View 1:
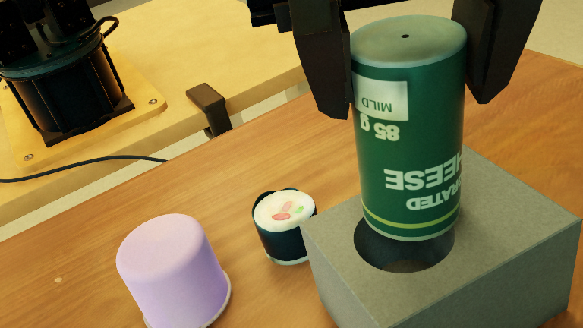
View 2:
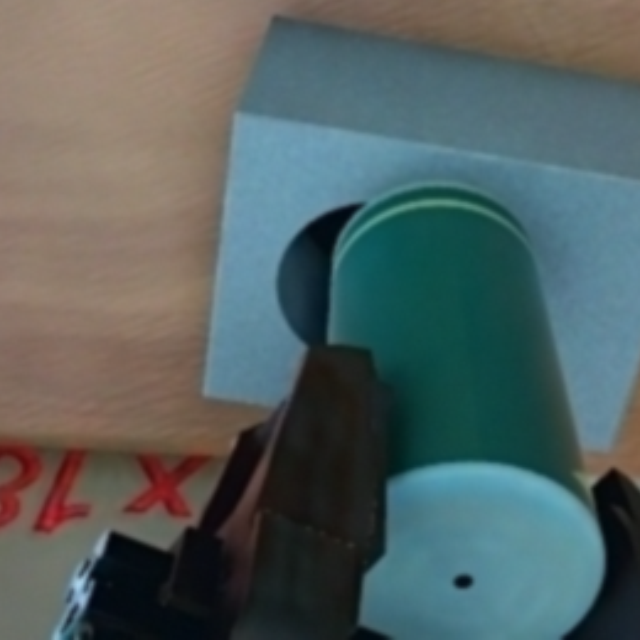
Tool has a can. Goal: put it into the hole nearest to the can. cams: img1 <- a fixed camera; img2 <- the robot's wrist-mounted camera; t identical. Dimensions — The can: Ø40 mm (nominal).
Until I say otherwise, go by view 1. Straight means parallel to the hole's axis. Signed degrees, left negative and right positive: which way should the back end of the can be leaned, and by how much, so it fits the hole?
-3°

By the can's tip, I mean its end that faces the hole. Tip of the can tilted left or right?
Left

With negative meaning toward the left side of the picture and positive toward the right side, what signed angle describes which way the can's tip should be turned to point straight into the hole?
+3°

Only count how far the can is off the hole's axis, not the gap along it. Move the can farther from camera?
No

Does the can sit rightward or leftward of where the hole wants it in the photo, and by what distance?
Rightward, 4 mm
